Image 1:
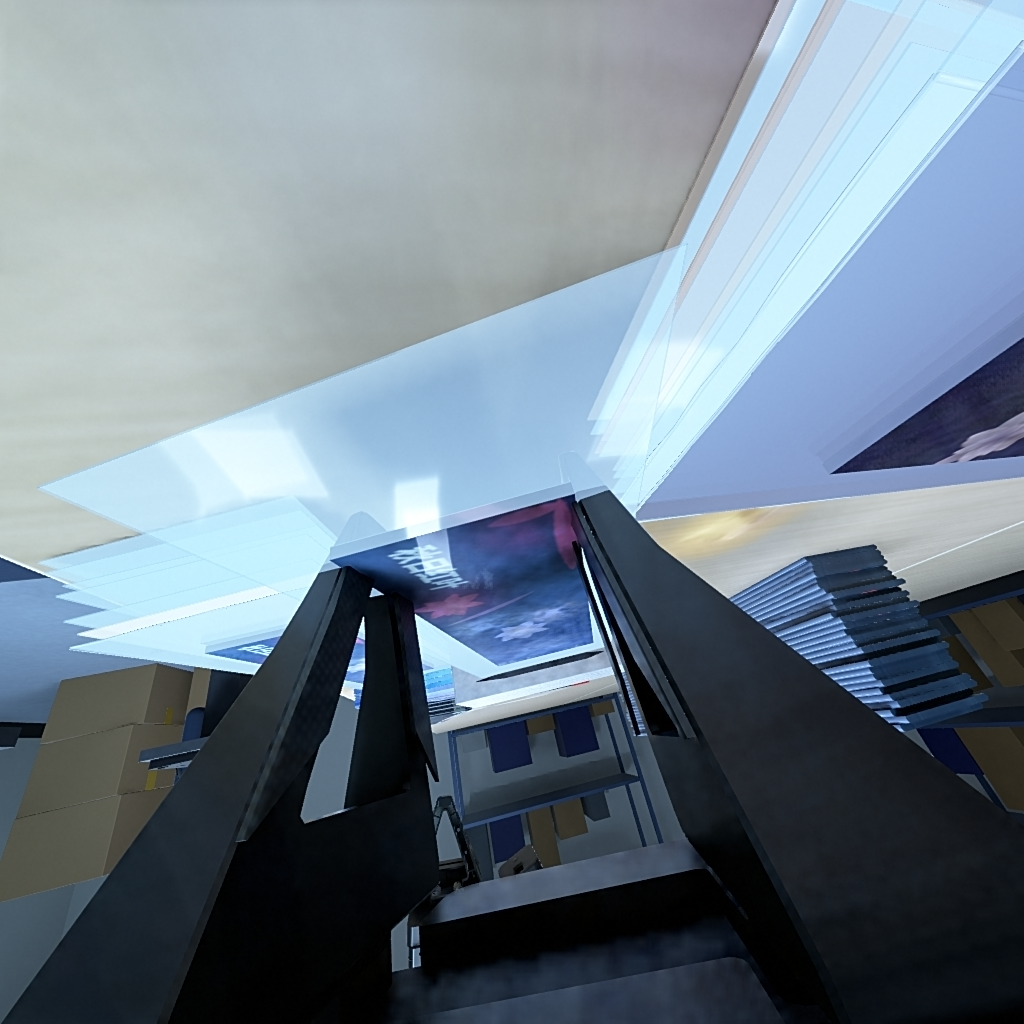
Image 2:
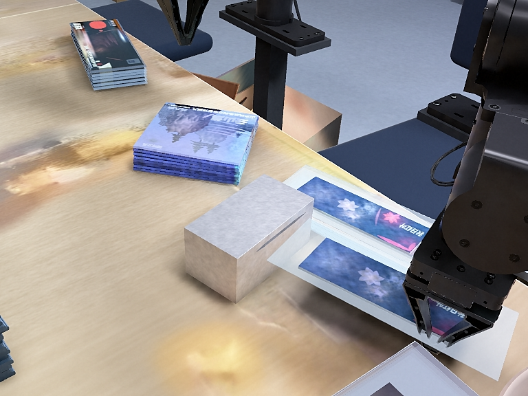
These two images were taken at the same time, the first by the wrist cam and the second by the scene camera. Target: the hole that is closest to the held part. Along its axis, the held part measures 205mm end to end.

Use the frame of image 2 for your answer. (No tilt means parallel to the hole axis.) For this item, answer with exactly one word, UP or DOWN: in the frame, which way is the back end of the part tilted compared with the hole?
UP
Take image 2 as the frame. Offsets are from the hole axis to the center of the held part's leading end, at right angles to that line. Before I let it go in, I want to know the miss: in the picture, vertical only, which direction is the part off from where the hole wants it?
Down
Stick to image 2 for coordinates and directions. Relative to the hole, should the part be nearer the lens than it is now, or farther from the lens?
Farther
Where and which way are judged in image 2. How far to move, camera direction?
2.0 mm away from the camera.
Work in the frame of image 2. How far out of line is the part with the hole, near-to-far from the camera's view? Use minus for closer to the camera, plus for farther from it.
-2.0 mm
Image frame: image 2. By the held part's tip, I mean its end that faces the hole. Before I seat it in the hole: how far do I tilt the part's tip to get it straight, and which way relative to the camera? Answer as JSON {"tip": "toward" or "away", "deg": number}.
{"tip": "away", "deg": 5}
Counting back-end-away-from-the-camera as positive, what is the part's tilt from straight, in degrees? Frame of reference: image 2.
5 degrees
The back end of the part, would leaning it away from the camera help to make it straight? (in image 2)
No
